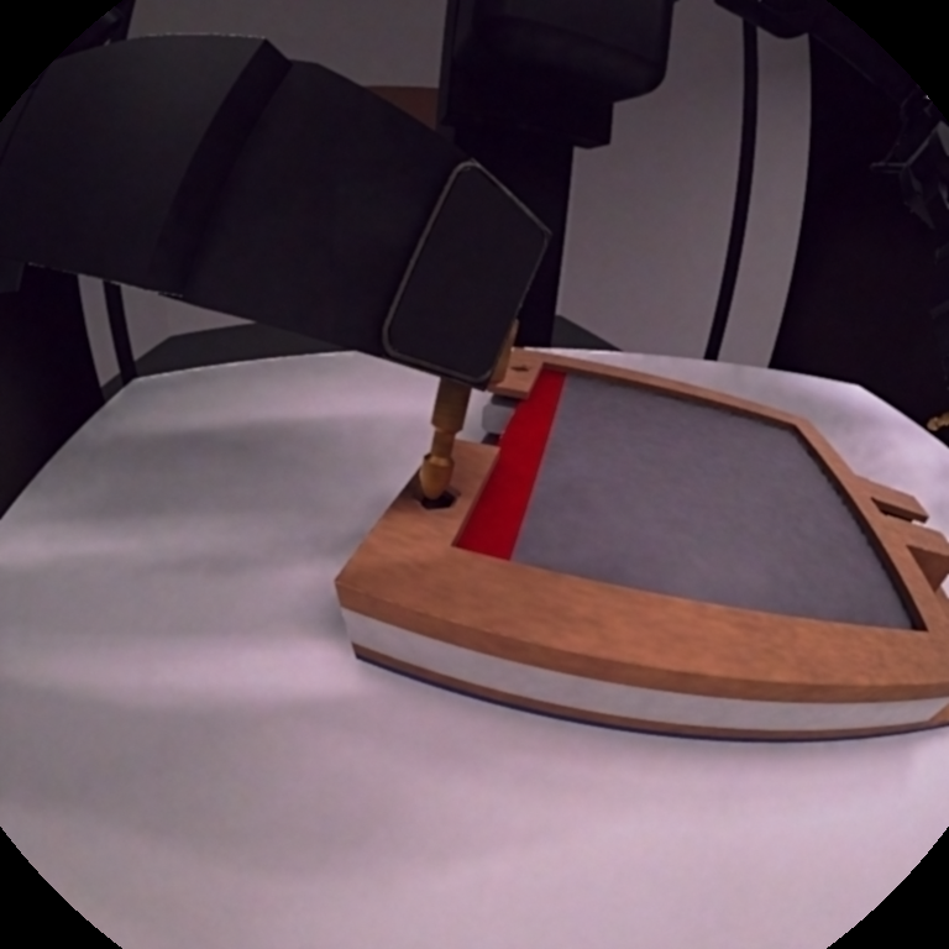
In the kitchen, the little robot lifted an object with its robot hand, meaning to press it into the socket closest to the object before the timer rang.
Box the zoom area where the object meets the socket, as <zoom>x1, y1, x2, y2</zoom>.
<zoom>330, 380, 560, 610</zoom>
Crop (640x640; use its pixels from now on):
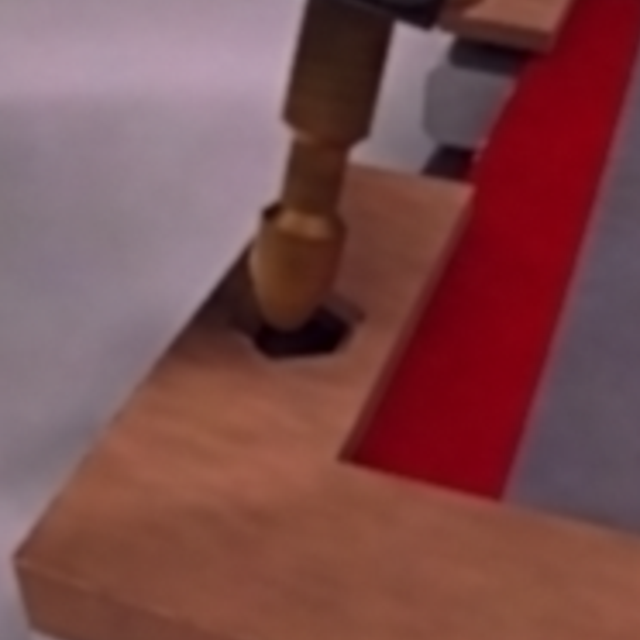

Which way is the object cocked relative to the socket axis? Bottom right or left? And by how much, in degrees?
left, 11 degrees

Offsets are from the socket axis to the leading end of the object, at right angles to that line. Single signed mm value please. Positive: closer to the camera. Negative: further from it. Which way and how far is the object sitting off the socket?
3.8

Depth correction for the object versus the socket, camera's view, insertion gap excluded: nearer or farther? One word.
farther

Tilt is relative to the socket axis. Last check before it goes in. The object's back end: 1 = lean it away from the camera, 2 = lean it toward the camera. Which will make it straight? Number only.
2

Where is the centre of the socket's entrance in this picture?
(297, 319)

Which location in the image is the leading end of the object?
(282, 324)

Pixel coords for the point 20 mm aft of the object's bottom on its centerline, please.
(343, 41)
